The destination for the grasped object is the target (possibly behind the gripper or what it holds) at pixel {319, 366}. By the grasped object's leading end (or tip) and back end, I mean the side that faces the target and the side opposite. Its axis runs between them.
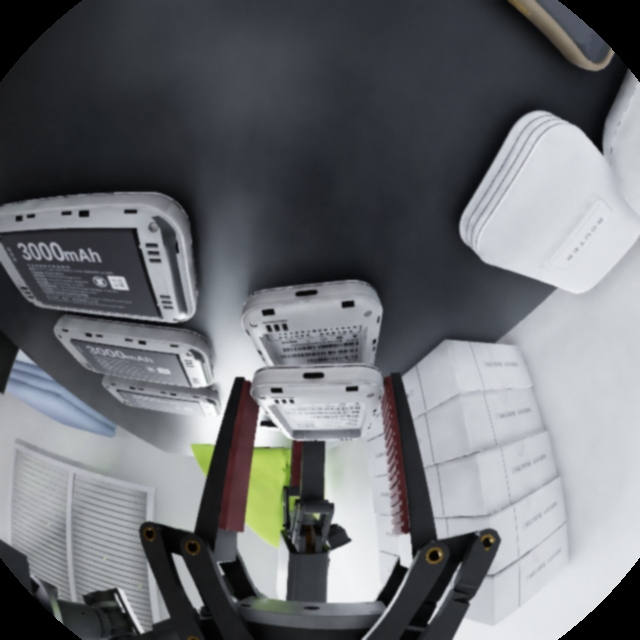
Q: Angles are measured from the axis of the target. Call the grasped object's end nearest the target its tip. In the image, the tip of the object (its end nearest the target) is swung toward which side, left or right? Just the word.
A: right
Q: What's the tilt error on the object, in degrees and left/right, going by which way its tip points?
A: 3° right
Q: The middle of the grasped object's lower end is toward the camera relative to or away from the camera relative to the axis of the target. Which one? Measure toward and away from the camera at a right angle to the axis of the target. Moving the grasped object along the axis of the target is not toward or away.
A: away
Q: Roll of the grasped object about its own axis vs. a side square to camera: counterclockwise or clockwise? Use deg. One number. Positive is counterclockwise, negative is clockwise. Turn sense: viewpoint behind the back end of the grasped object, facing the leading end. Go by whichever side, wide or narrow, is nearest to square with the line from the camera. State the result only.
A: 4
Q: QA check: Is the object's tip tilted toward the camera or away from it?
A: The tip is tilted 2° away from the camera.
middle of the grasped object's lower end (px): (322, 402)
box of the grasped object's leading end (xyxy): [250, 358, 381, 424]
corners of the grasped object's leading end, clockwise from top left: (250, 362), (381, 358), (365, 422), (289, 424)
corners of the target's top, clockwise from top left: (239, 317), (379, 303), (365, 391), (287, 398)
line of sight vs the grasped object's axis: 70 degrees
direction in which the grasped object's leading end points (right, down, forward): [0.00, -0.80, 0.60]
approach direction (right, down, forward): [-0.06, -0.82, 0.57]
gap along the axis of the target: 13.6 mm
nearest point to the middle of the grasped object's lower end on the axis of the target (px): (321, 388)
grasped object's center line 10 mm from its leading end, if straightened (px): (323, 417)
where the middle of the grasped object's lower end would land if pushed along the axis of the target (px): (321, 381)
